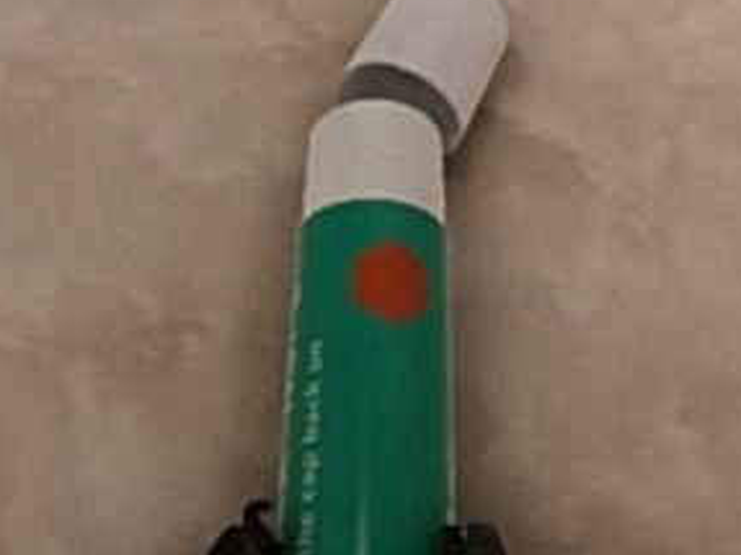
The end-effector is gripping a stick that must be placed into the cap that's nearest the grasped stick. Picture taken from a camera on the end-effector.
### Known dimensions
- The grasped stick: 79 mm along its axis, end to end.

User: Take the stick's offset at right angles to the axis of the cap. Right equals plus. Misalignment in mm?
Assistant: -0.8 mm

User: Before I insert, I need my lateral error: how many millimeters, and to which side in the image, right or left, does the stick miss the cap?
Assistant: 0.8 mm, left

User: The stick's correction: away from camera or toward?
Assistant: Away from the camera.

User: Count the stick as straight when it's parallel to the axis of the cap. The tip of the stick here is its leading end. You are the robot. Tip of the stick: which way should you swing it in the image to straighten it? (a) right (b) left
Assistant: a
